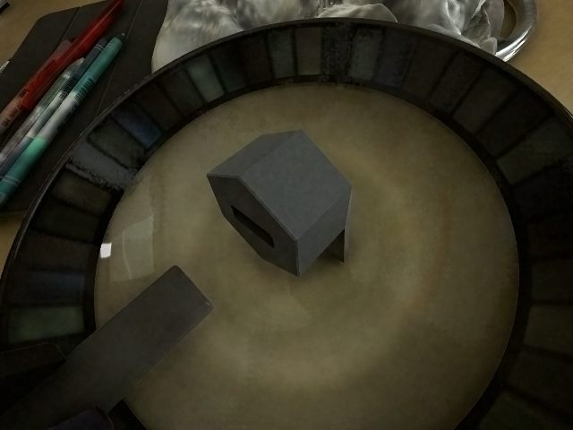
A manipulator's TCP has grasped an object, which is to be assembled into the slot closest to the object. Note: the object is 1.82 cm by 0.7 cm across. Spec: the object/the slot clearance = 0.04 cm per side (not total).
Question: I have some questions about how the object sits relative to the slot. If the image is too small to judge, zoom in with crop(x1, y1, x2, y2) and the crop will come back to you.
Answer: crop(0, 100, 330, 430)
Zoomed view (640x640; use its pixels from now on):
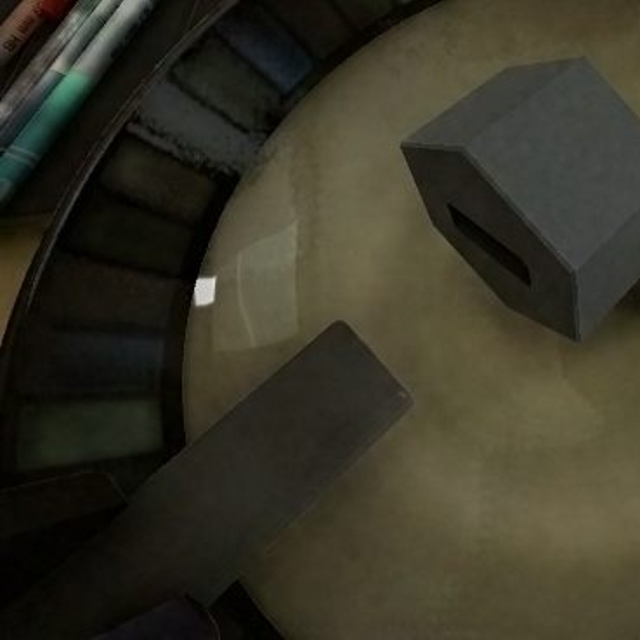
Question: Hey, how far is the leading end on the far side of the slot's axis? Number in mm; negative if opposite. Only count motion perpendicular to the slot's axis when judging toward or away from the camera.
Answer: 8
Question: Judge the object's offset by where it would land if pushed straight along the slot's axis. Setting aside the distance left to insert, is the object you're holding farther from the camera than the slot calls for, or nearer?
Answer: Farther
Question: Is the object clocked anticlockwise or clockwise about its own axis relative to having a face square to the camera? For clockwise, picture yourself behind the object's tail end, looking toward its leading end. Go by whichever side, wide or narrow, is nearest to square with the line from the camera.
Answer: anticlockwise
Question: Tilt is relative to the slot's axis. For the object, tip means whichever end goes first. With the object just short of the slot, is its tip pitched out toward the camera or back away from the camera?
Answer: Out toward the camera
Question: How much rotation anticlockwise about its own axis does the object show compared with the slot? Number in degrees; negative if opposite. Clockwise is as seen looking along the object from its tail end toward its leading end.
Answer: -7
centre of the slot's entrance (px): [488, 244]
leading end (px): [379, 358]
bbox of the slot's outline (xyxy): [445, 200, 532, 289]
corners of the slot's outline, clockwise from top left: [445, 200], [527, 263], [532, 289], [455, 228]
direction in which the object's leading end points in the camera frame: [0.69, -0.64, 0.35]
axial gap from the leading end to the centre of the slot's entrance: 24 mm
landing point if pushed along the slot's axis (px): [486, 262]
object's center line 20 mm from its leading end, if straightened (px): [267, 457]
